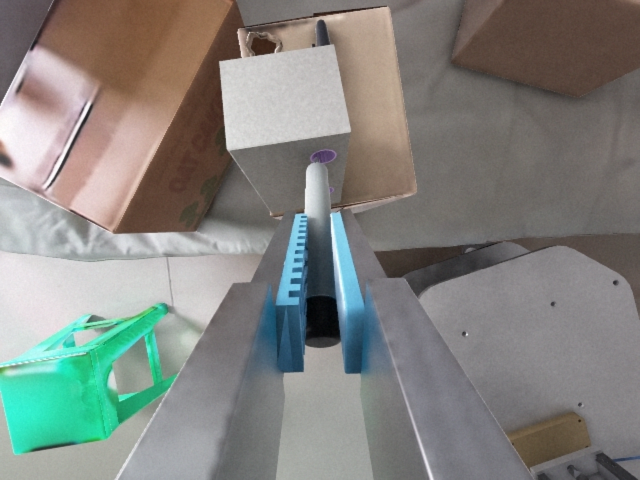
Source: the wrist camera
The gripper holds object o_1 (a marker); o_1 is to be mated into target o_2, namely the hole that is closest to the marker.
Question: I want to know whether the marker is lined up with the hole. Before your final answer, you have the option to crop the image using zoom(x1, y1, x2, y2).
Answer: zoom(260, 130, 360, 230)
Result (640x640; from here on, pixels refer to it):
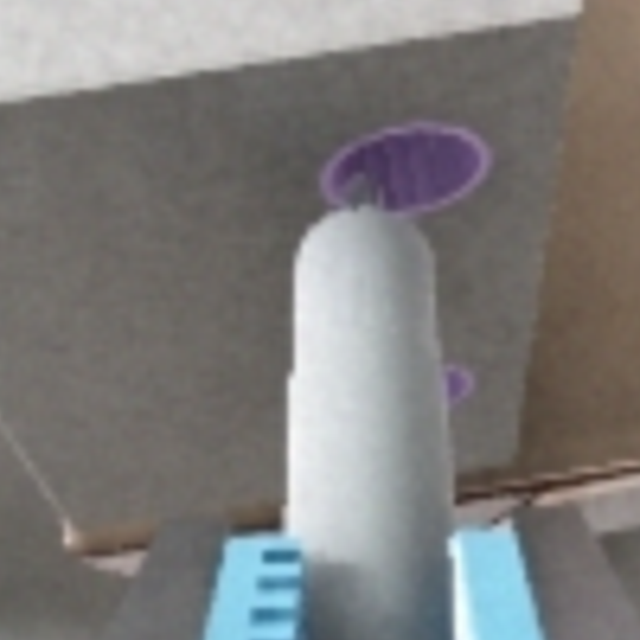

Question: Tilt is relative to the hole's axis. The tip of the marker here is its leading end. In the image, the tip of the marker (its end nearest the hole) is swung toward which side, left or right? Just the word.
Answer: right

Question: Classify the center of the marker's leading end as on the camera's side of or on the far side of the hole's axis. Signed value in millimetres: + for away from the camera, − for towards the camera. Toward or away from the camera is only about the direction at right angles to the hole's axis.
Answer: 0.1

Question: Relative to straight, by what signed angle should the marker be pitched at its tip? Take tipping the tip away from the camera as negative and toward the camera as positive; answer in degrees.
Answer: +28.4°
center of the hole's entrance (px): (405, 172)
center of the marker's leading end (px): (362, 184)
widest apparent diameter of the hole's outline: 153 px
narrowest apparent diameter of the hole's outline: 78 px
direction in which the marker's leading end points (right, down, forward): [-0.02, -0.77, 0.64]
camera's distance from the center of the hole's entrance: 12.1 cm

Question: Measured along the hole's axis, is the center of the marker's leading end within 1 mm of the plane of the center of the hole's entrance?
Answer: yes
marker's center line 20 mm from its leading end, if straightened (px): (406, 452)
